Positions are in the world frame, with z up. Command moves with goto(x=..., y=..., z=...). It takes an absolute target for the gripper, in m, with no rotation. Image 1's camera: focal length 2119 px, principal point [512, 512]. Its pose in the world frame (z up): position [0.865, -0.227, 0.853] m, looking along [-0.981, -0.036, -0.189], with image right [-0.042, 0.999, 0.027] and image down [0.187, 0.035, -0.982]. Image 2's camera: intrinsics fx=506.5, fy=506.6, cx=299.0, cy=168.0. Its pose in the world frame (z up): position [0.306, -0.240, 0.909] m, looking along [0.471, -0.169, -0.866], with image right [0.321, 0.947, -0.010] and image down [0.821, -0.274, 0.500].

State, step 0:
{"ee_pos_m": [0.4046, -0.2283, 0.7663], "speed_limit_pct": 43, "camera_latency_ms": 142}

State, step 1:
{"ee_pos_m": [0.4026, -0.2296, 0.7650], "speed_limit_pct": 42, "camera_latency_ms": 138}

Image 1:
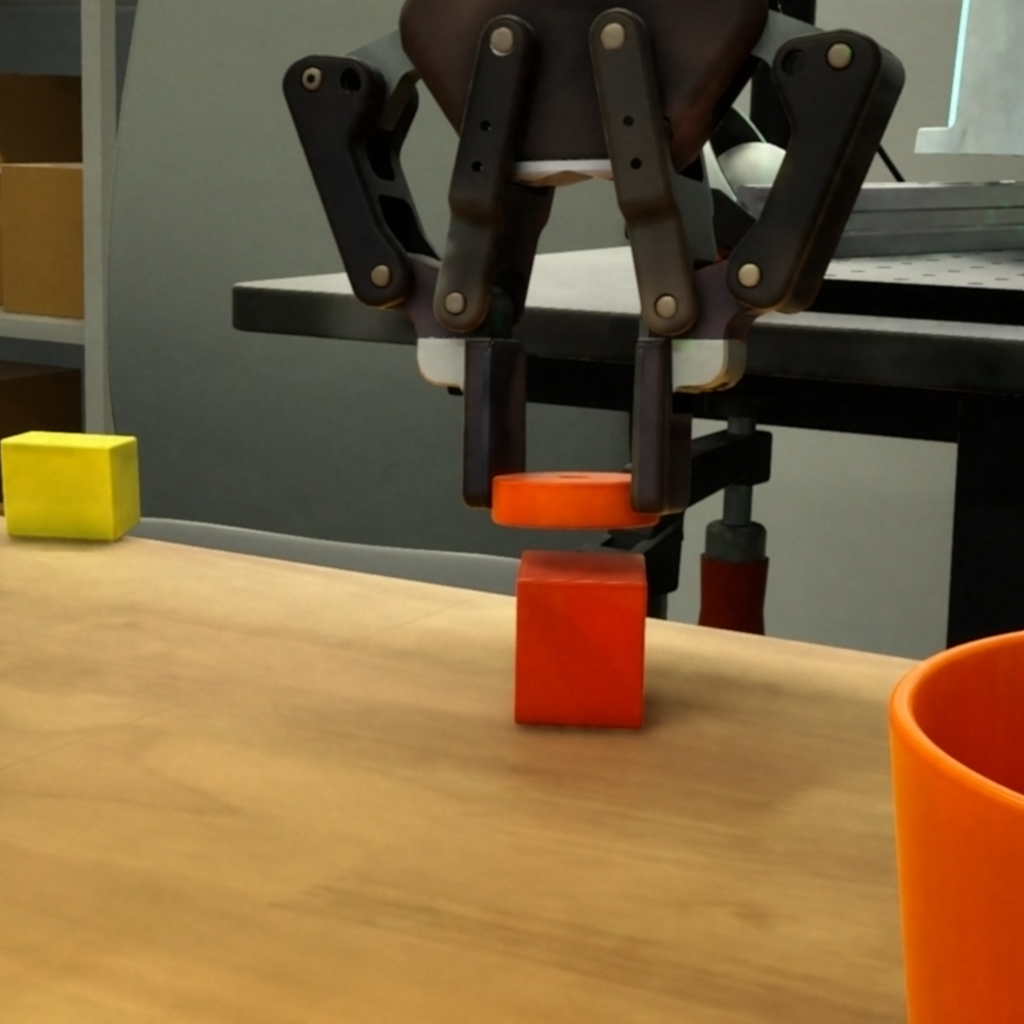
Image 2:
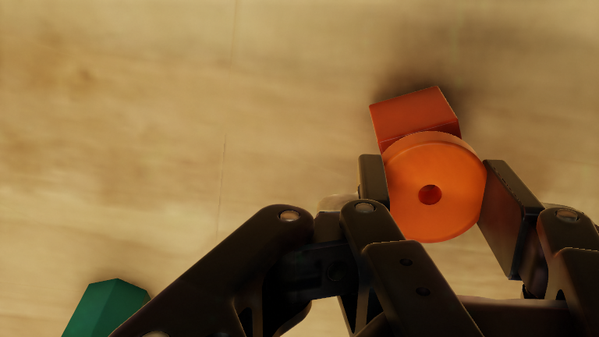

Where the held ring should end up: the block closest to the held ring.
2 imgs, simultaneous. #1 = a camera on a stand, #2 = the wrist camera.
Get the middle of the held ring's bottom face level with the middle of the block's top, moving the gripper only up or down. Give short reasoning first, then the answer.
Now at [0.4026, -0.2296, 0.7650]
Move by [0.0000, 0.0000, -0.0093]
x: 0.4026 + 0.0000 = 0.4026
y: -0.2296 + 0.0000 = -0.2296
z: 0.7650 - 0.0093 = 0.7557
=> goto(x=0.4026, y=-0.2296, z=0.7557)
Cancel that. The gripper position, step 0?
[0.4046, -0.2283, 0.7663]
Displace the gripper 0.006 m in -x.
goto(x=0.3966, y=-0.2296, z=0.7650)
